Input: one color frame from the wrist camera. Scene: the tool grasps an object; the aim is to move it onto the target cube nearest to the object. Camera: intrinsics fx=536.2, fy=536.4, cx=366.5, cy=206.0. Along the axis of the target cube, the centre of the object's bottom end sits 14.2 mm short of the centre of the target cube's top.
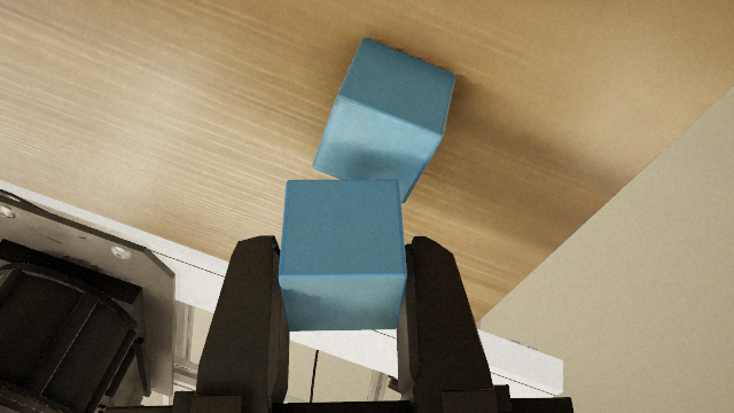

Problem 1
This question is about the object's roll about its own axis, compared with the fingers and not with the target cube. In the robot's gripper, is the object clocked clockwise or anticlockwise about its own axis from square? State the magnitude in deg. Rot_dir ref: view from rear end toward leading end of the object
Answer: 0°
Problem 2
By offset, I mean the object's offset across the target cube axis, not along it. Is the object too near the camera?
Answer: No
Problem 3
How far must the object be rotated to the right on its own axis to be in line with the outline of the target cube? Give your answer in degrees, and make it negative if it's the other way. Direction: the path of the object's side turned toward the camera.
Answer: 15
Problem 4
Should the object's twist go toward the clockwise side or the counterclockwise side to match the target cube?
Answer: clockwise
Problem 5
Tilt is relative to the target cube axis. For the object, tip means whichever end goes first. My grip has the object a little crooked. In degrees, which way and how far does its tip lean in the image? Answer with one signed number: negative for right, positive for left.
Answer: 15°
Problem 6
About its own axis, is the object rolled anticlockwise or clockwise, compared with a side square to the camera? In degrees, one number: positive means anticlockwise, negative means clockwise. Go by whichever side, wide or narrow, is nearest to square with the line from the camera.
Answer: 0
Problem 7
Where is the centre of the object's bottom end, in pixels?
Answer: (343, 211)
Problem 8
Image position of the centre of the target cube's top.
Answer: (372, 155)
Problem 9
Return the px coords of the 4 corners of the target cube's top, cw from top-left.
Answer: (334, 94), (444, 137), (404, 206), (309, 170)
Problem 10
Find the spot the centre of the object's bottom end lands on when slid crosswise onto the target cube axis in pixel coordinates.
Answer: (360, 192)
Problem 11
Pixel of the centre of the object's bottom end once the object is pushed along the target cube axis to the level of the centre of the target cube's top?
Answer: (355, 175)
